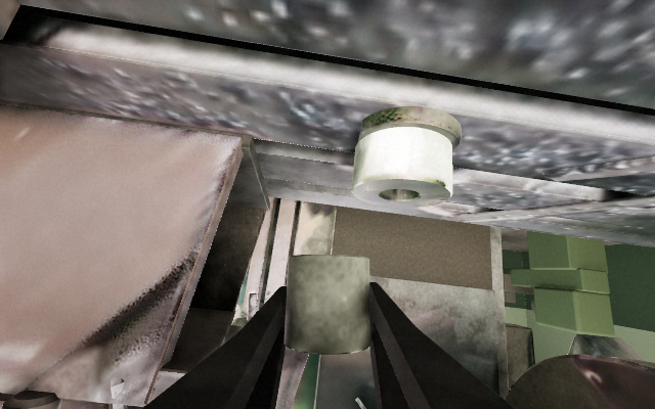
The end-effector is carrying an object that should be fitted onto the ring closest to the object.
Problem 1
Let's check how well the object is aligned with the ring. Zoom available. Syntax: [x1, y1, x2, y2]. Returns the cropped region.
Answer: [150, 19, 540, 409]
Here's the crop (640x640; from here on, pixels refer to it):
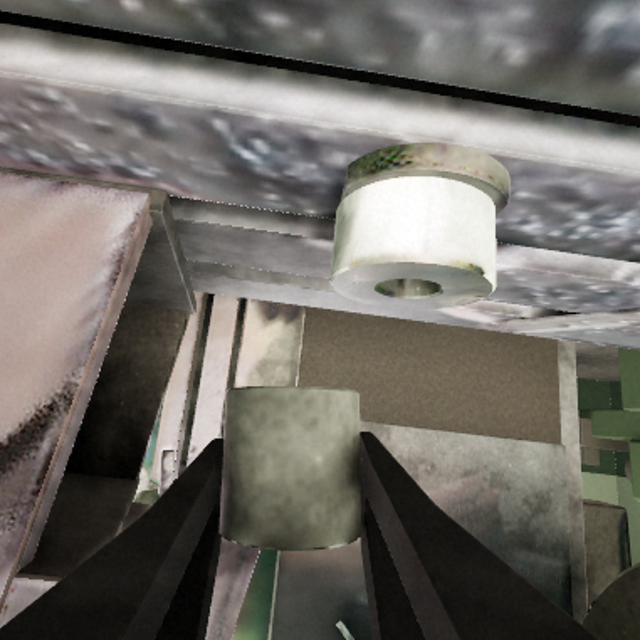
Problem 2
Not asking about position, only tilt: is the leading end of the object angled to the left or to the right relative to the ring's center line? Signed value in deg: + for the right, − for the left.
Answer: -6
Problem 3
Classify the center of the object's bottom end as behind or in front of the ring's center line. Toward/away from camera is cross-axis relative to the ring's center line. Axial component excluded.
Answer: Behind
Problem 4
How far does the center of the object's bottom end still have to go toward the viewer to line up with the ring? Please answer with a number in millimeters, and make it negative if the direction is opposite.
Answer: 4.6
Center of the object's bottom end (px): (292, 391)
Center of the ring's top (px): (408, 289)
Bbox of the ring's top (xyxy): [329, 261, 494, 309]
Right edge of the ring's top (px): (492, 295)
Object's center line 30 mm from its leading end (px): (290, 518)
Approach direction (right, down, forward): [0.11, -0.96, 0.25]
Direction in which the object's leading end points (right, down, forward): [0.02, -0.96, 0.26]
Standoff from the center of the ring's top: 28.2 mm
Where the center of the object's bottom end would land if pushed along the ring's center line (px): (304, 287)
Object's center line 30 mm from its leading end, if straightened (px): (278, 517)
